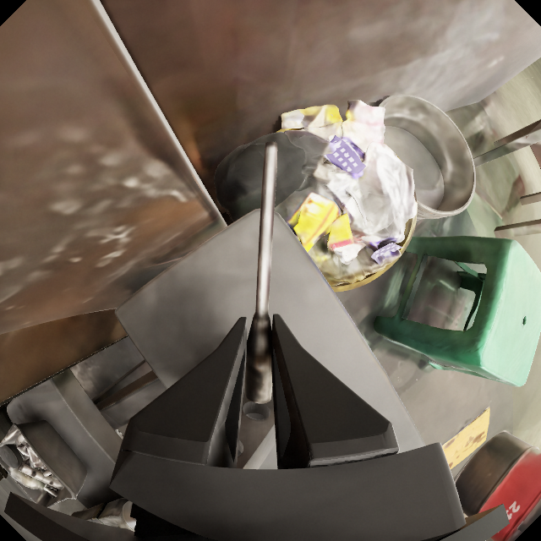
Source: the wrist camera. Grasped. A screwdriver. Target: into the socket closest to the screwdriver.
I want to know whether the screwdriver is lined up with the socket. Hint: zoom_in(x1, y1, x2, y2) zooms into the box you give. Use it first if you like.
zoom_in(190, 310, 330, 450)
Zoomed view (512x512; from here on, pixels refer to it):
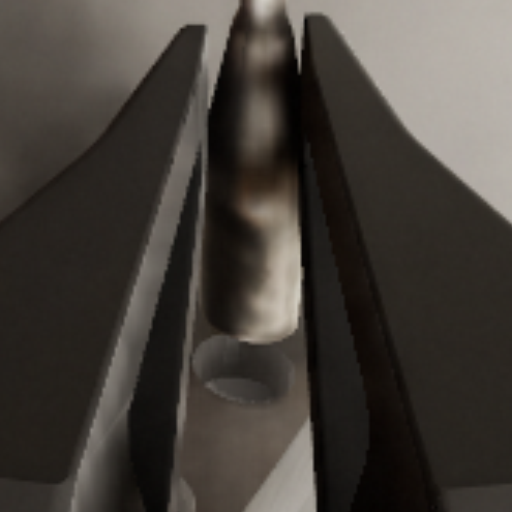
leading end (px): [248, 314]
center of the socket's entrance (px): [243, 367]
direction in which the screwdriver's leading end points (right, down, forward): [-0.06, 0.97, 0.23]
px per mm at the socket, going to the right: 6.9
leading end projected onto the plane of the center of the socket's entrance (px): [247, 343]
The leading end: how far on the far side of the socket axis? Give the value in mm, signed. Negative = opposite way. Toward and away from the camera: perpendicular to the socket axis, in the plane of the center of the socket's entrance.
+5
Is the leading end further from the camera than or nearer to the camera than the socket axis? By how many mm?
5 mm further
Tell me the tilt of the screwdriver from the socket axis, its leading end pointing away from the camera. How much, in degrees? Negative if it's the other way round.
-5
